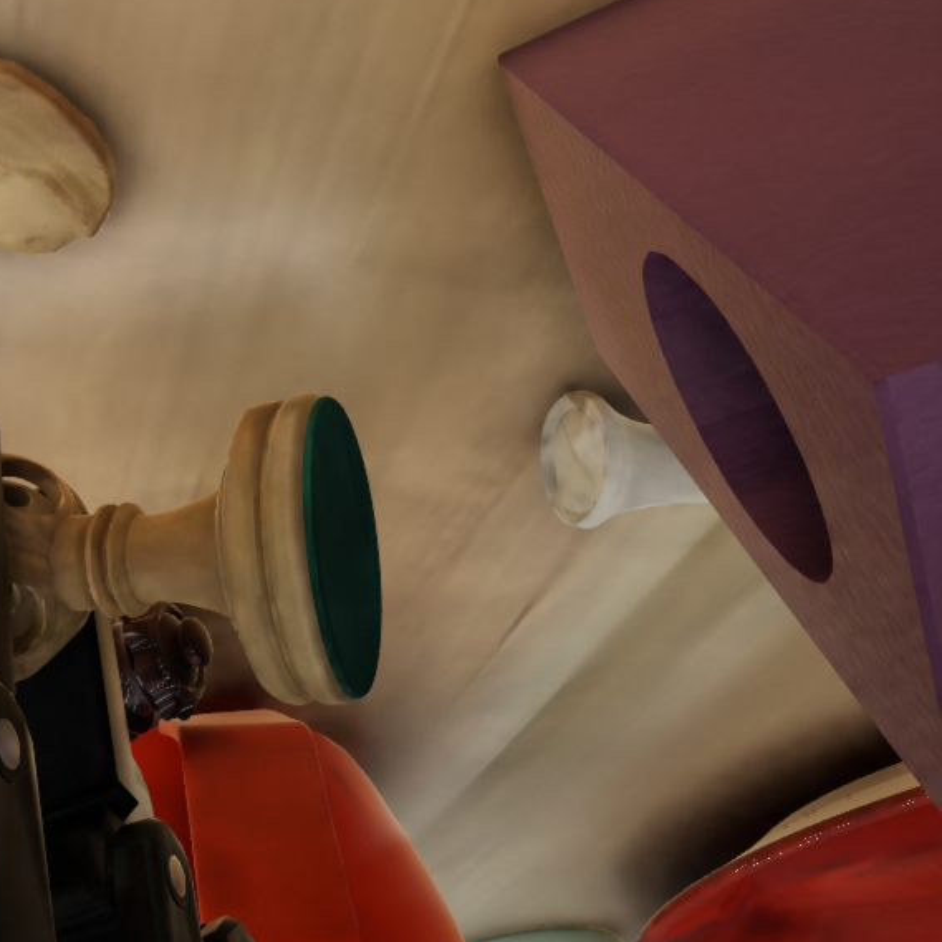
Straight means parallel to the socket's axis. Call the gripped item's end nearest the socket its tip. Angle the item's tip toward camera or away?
away
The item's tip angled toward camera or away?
toward
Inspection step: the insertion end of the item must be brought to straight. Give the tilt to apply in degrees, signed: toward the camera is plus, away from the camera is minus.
-6.2°
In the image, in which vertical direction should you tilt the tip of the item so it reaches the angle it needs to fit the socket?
Up
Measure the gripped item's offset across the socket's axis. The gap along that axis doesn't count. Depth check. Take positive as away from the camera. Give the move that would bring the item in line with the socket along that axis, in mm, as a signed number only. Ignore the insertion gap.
+8.1
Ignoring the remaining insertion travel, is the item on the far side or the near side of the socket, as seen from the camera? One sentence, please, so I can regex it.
It is on the near side.
